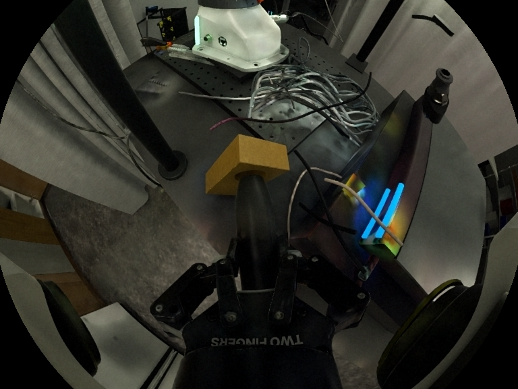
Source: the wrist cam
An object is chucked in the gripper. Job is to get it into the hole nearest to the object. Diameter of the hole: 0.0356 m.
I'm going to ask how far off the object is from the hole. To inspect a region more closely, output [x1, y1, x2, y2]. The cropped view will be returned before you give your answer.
[160, 140, 340, 320]
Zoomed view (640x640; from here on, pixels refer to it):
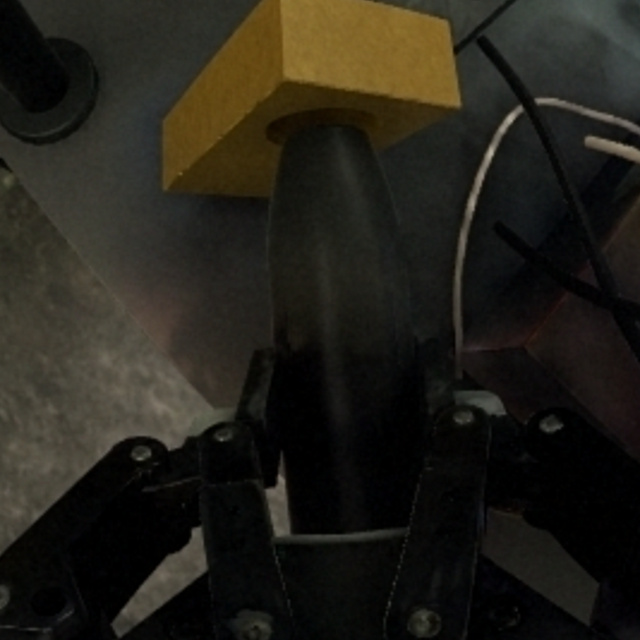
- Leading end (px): [325, 135]
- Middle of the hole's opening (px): [323, 130]
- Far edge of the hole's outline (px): [324, 148]
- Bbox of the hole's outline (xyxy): [263, 107, 382, 148]
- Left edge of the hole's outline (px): [263, 134]
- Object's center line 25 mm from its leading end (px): [332, 219]
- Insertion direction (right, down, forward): [-0.08, -0.97, 0.24]
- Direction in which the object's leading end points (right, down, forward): [-0.09, -0.97, 0.22]
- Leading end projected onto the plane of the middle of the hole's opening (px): [324, 127]
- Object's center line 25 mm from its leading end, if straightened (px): [331, 219]
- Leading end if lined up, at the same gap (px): [324, 138]
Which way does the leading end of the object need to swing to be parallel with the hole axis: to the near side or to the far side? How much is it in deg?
1° to the far side
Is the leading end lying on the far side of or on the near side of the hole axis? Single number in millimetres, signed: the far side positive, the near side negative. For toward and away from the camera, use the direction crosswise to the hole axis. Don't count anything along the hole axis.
-2.5
